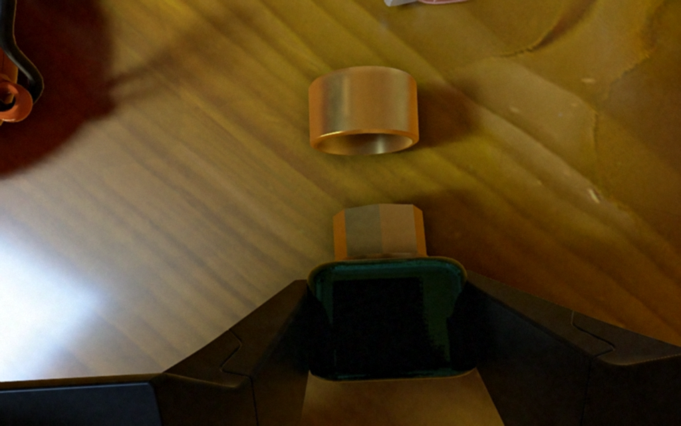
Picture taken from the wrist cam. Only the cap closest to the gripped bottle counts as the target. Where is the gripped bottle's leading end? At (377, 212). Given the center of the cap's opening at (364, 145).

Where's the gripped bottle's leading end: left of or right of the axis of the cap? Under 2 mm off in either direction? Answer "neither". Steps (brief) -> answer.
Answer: Leading end at (377, 212), cap at (364, 145)
Gap along the axis ≈ 19.1 mm
Pushed straight in, it lands at (374, 146)
Its miss has a component of 10.5 px right
Scale that way ≈ 3.5 px/mm
Offset = 10.5 / 3.5 = 3.0 mm
=> right

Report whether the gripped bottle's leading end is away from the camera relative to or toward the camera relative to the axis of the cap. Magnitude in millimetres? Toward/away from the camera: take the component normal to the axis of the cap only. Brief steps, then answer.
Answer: Leading end at (377, 212), cap at (364, 145)
Gap along the axis ≈ 19.1 mm
Pushed straight in, it lands at (374, 146)
Its miss has a component of 2.2 px away from the camera
Scale that way ≈ 0.76 px/mm
Offset = 2.2 / 0.76 = 2.9 mm
=> 2.9 mm away

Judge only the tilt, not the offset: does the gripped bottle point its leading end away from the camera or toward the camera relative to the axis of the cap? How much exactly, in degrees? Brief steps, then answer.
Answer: If it were straight, the gripped bottle would be seen about 87° from end-on
It's seen about 76° from end-on
Its back end leans 87 - 76 = 11° toward the camera, so its leading end points away from the camera
=> 11 degrees away

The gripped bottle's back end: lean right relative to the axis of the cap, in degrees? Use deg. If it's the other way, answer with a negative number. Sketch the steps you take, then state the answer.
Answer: Leading end at (377, 212)
30 mm back along its center line: (384, 321)
If it were straight, that would be at (381, 318)
The difference has a component of 2.7 px right
At about 3.64 px/mm, that's 2.7 / 3.64 = 0.7 mm
Its back end leans asin(0.7 / 30) = 1° that way, so its leading end points left
=> 1
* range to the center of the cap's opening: 11.3 cm
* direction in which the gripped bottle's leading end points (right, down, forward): [-0.04, -0.97, 0.24]
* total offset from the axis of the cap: 4.2 mm
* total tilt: 11 degrees
